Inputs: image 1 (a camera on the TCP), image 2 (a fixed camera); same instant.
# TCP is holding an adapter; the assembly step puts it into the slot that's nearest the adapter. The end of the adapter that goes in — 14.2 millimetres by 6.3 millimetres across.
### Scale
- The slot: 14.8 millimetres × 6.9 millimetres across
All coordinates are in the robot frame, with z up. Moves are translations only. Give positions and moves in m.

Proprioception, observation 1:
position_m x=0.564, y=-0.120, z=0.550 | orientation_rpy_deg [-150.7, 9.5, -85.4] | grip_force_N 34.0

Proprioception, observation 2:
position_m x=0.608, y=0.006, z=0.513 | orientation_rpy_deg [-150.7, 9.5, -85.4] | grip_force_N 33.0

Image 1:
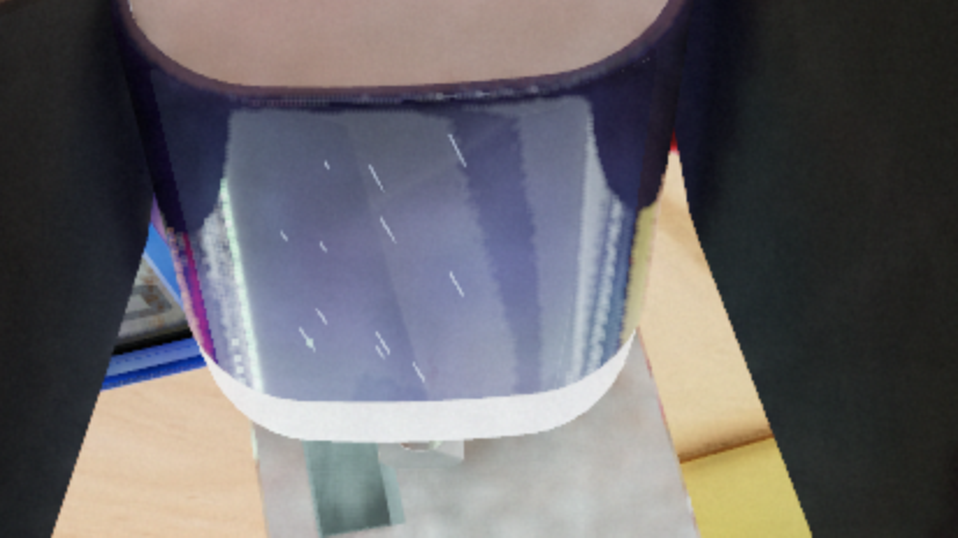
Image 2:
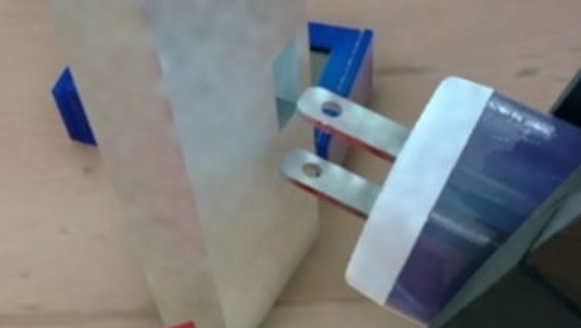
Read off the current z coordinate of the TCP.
0.513 m

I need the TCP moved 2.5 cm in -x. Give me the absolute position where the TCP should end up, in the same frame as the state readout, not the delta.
x=0.583, y=0.006, z=0.513

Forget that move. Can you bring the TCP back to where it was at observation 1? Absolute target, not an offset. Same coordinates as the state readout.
x=0.564, y=-0.120, z=0.550
